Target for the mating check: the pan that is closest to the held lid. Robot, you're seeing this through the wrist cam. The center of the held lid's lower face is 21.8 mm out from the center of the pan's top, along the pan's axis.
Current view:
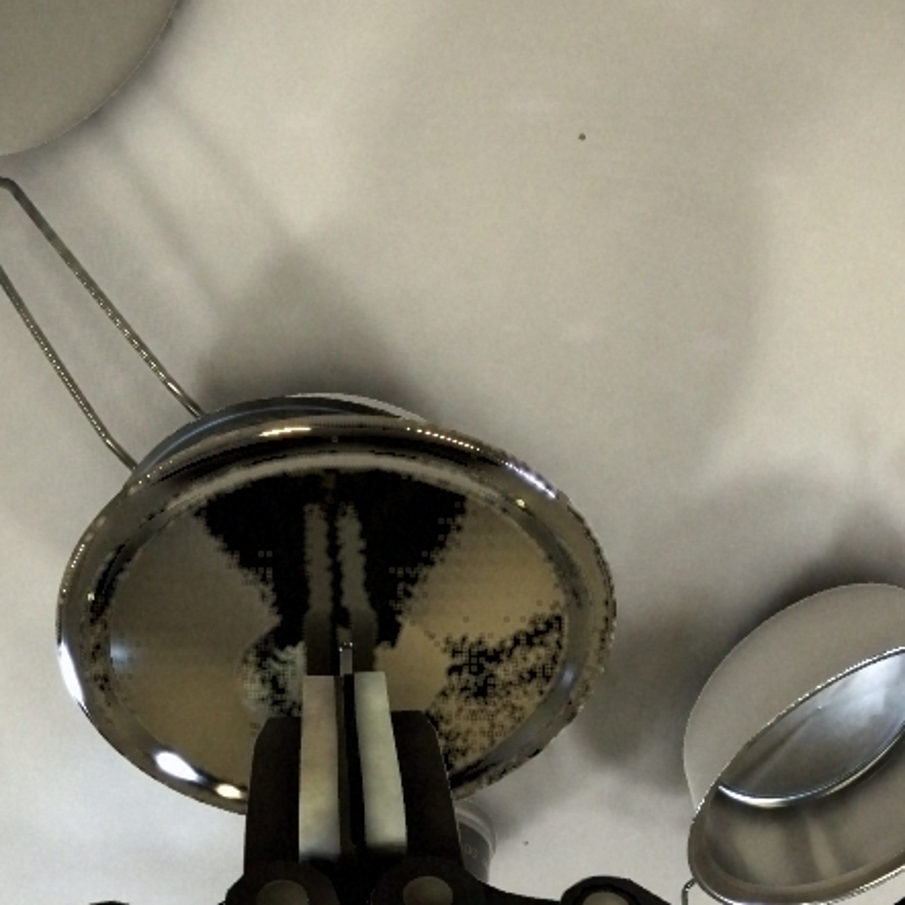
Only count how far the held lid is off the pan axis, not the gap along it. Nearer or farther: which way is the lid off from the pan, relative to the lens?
Nearer

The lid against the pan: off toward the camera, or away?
toward the camera

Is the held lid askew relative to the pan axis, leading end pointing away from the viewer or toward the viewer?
toward

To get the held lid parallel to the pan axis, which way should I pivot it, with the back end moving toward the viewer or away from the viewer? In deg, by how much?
toward, 5.1°

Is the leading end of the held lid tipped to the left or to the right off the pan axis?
left

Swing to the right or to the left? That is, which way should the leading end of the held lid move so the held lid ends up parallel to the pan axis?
right

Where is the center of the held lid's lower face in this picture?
[357, 672]

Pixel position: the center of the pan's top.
[313, 628]

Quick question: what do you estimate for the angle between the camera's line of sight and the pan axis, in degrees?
36.8°

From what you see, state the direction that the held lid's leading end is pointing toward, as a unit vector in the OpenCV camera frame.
[-0.07, -0.58, 0.81]

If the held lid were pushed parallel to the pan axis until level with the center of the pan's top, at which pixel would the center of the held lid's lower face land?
[374, 606]
